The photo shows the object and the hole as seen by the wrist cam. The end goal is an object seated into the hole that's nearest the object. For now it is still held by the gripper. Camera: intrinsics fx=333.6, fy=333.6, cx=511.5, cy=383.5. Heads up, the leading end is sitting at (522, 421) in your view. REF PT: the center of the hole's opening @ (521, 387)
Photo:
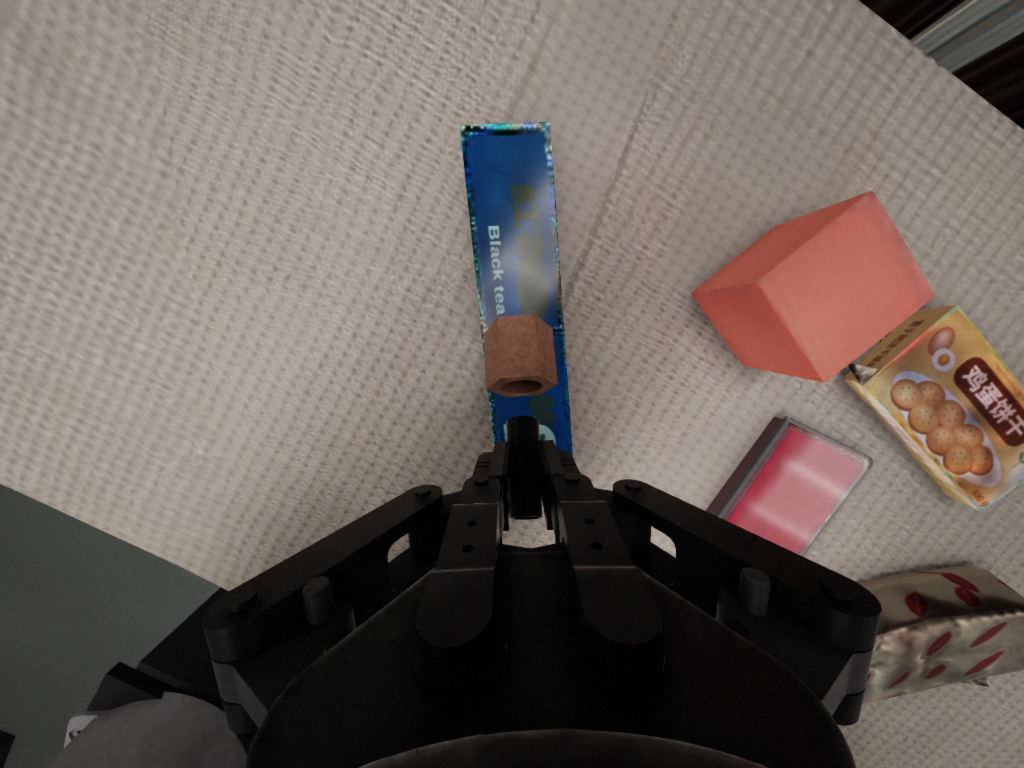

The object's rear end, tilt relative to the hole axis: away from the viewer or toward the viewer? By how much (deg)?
8.8 degrees toward
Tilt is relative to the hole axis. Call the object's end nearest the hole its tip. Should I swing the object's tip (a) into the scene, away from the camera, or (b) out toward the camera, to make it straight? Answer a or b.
b
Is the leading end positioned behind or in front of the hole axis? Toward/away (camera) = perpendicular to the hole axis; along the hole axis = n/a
behind
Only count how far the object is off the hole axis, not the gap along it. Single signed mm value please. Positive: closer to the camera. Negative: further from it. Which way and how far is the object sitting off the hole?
-10.9
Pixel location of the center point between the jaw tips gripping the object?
(524, 467)
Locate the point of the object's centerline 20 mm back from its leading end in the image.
(523, 462)
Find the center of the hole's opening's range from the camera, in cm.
15.8 cm
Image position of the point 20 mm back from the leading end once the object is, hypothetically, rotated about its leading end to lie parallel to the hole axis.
(524, 463)
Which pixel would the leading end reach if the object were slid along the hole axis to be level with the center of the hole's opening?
(520, 394)
